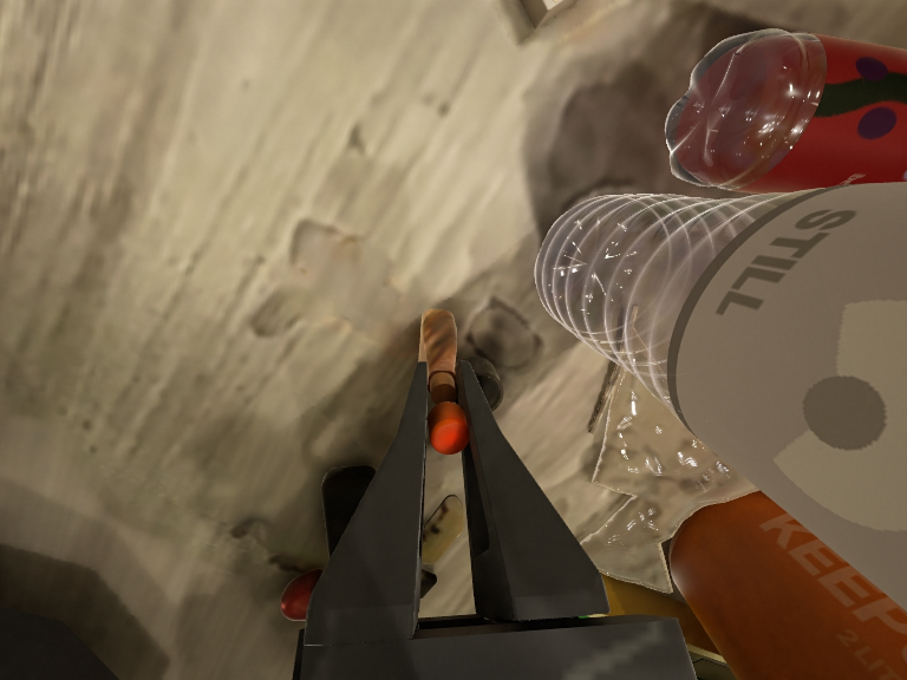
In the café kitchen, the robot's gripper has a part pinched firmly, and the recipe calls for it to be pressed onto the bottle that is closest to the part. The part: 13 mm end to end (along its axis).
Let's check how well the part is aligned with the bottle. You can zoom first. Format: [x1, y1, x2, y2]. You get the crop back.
[390, 360, 510, 480]
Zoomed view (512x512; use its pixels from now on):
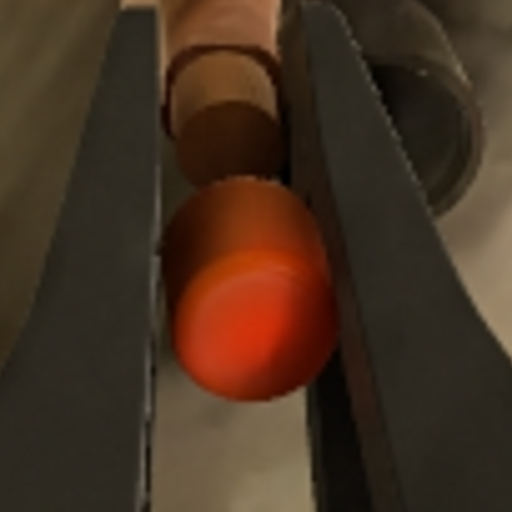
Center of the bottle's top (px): (230, 149)
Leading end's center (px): (240, 247)
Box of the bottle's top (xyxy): [175, 100, 284, 197]
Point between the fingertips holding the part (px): (226, 39)
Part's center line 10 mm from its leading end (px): (252, 309)
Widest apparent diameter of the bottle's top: 110 px
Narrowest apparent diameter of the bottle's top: 96 px
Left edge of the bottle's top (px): (175, 158)
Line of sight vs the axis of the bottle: 29 degrees
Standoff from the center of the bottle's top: 12.1 mm
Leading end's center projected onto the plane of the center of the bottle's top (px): (228, 168)
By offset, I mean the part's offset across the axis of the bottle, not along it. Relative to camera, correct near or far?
Near
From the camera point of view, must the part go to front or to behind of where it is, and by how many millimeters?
To front, 1.8 mm
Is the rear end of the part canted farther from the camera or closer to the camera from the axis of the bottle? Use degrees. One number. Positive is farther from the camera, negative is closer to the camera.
-6
